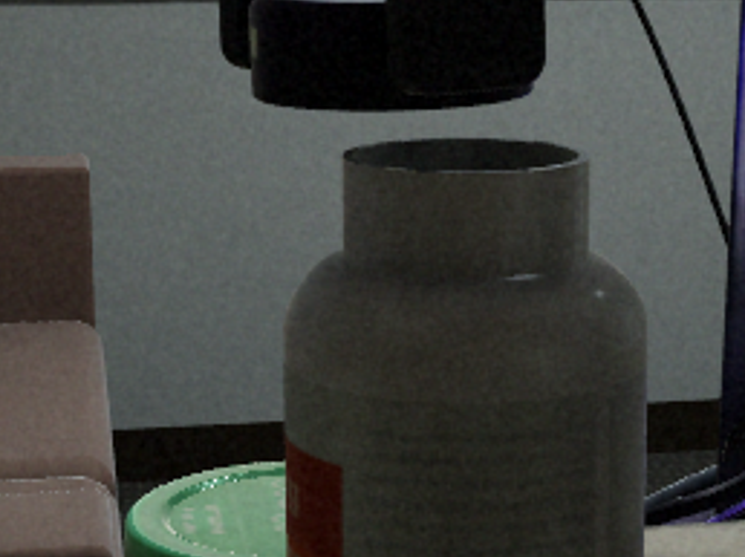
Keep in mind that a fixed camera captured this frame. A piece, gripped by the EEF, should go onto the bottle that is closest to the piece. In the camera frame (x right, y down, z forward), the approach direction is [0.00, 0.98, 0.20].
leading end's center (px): [393, 93]
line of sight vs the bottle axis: 82°
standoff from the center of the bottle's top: 7.0 mm

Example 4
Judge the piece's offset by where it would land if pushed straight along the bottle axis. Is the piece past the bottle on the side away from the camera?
Yes

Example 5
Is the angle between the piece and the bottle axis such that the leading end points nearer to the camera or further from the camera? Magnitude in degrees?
1° further
